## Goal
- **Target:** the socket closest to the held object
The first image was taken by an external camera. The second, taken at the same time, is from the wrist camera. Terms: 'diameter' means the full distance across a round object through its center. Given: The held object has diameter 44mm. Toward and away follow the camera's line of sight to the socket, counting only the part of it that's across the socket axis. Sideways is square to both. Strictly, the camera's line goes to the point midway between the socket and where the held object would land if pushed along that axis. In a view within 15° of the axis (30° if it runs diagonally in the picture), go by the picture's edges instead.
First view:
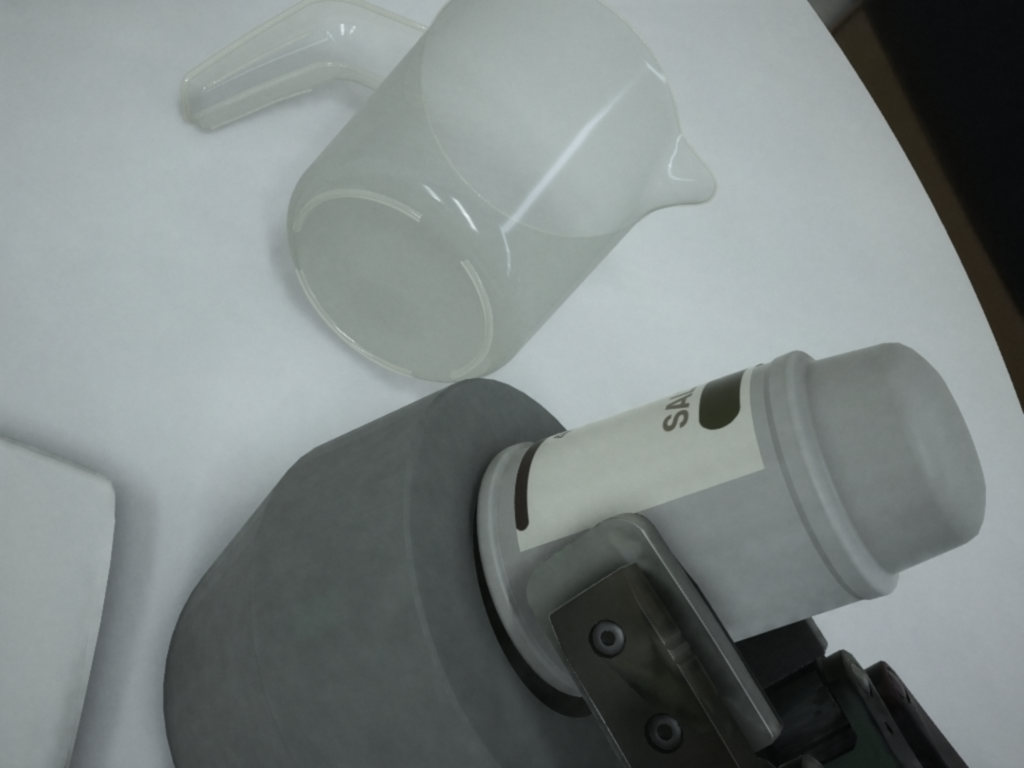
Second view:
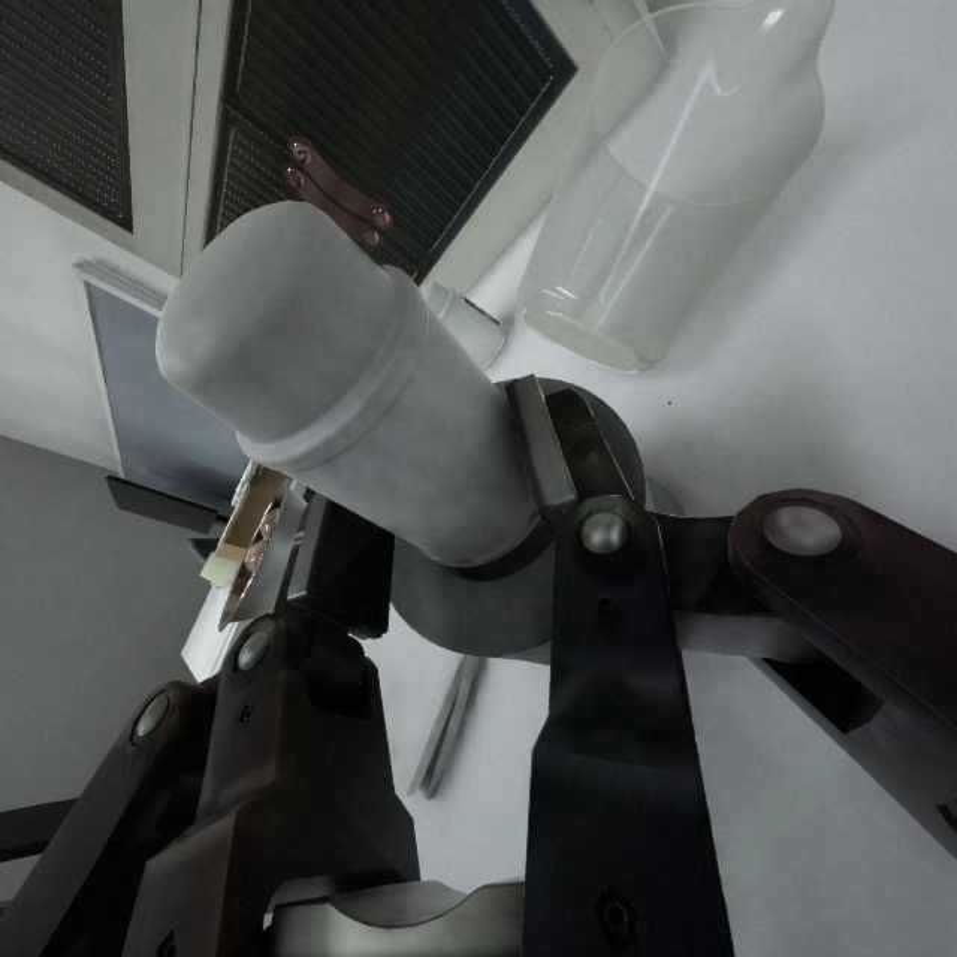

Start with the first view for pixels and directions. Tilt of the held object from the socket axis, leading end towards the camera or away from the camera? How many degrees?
0°

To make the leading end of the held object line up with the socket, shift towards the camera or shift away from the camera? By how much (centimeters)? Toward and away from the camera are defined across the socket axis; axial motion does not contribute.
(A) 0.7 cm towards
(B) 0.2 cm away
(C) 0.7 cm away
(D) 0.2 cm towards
B

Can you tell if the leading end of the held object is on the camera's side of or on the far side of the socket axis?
Camera's side

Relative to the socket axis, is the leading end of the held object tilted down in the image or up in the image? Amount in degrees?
Up, 1°
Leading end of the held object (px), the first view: (549, 568)
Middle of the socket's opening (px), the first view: (551, 584)
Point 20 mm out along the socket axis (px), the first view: (651, 551)
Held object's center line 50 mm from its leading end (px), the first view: (826, 478)
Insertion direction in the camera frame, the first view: [-0.81, 0.36, 0.46]
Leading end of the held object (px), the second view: (474, 486)
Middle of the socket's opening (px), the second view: (487, 495)
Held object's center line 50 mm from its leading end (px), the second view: (334, 370)
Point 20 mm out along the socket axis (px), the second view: (448, 462)
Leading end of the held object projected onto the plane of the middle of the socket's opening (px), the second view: (478, 489)
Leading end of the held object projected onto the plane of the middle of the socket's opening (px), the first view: (540, 571)
